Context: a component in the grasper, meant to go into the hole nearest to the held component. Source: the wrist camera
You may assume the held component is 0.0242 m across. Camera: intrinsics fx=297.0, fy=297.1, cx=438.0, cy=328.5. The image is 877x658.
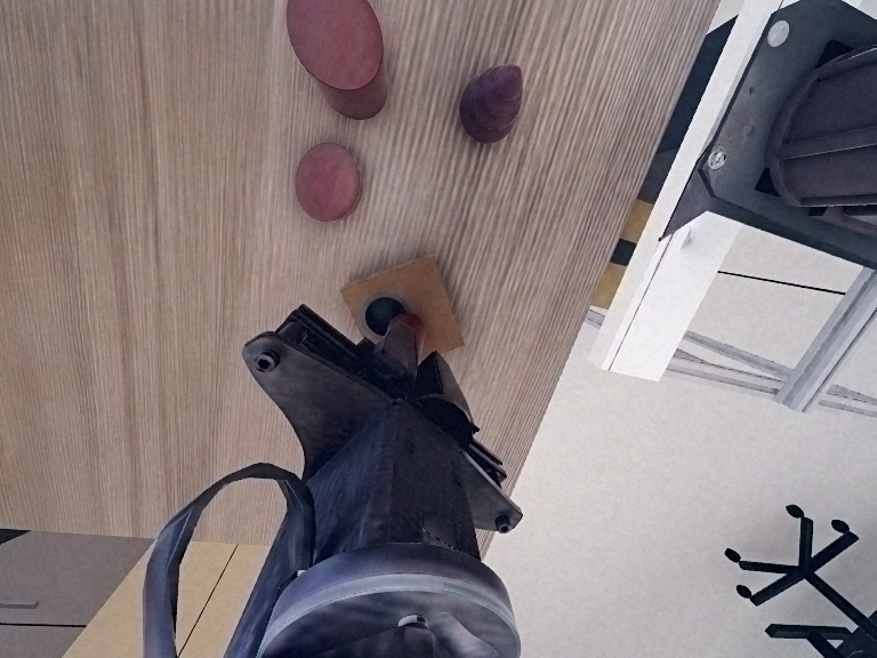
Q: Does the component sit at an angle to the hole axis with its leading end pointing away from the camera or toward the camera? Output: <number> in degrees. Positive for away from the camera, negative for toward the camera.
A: +0.8
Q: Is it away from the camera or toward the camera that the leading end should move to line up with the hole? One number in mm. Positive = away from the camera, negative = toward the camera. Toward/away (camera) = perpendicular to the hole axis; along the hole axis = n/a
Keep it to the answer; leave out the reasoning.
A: -7.9
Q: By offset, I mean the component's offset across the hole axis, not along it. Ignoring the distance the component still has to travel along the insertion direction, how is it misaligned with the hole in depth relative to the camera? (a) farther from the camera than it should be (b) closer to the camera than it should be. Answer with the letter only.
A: a
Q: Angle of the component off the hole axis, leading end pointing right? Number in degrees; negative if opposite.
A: -0.7
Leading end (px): [406, 331]
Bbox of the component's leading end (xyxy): [387, 312, 425, 348]
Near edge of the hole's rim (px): [387, 297]
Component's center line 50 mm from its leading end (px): [408, 364]
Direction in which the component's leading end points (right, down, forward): [-0.12, -0.31, 0.94]
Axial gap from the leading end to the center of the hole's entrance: 0.4 mm
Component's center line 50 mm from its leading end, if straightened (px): [406, 365]
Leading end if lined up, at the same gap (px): [385, 317]
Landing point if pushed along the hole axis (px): [406, 330]
